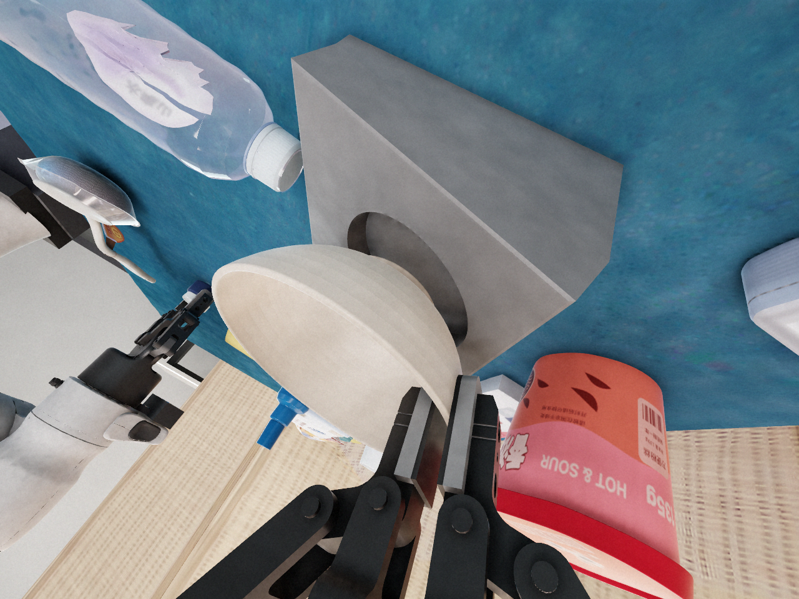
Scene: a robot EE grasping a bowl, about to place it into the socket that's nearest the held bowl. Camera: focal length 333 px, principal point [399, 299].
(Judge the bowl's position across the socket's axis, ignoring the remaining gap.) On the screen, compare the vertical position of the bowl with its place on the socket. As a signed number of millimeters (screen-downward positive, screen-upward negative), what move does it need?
-1 mm
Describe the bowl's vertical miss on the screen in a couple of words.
Too far down
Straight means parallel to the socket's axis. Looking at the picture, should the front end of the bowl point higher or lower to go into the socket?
lower
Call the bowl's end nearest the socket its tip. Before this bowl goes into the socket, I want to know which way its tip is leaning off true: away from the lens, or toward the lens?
Away from the lens
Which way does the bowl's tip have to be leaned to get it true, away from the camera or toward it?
Toward
